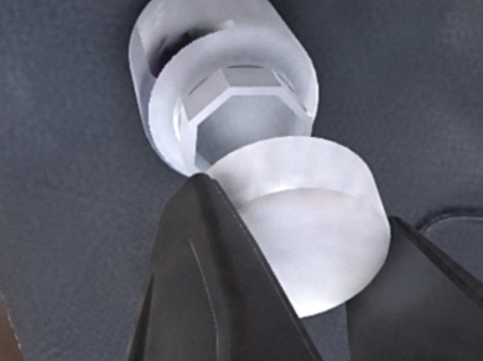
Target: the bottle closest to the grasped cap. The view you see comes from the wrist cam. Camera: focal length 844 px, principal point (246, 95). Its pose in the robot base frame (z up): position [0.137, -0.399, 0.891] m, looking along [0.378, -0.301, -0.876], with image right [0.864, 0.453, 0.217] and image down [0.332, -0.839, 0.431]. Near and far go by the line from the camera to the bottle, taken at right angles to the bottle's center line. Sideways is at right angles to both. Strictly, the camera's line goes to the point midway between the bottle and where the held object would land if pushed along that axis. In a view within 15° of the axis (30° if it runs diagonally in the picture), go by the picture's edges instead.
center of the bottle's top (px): (249, 144)
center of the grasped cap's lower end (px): (280, 200)
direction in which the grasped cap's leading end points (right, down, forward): [-0.13, -0.62, 0.77]
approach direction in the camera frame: [-0.22, -0.43, 0.88]
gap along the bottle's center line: 0.0185 m
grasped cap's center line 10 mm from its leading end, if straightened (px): (299, 241)
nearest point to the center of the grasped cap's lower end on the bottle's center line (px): (278, 206)
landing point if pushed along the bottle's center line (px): (251, 138)

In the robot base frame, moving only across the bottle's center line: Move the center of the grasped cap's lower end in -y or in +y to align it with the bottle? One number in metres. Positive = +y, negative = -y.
-0.0010

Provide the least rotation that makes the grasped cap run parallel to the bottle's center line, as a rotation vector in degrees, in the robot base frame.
[-13, -1, 0]

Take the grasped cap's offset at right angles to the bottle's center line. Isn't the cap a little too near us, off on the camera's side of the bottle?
Yes

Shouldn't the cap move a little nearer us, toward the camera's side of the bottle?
No

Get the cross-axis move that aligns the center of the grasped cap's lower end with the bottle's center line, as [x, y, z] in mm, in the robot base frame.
[0.3, -1.0, 0.0]

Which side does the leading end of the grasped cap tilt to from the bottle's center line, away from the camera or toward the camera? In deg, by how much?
10° toward

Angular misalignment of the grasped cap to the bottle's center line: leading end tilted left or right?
right

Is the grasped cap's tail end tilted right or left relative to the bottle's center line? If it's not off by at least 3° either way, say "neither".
left

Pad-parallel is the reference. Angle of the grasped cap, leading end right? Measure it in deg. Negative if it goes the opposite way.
0
